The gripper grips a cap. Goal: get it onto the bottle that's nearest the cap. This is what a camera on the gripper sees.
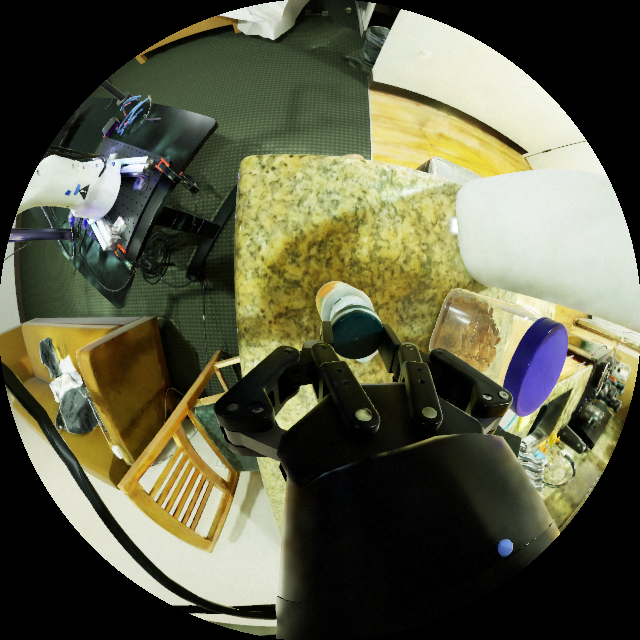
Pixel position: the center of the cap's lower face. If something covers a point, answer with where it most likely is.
(354, 328)
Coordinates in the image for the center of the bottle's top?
(354, 321)
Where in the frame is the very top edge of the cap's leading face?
(356, 304)
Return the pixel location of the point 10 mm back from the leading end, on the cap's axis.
(356, 335)
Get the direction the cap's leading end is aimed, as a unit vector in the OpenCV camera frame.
[0.01, -0.50, 0.87]
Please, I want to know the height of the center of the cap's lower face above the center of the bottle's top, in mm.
16 mm
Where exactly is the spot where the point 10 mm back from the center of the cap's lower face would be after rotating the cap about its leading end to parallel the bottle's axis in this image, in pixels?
(357, 332)
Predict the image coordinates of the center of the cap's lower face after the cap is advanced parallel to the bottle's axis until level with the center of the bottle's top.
(350, 322)
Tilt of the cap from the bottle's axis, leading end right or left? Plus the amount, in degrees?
Right, 4.9 degrees
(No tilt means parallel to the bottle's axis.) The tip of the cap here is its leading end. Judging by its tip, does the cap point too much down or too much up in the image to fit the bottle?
up
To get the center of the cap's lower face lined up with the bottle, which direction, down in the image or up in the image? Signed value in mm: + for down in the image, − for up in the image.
-1
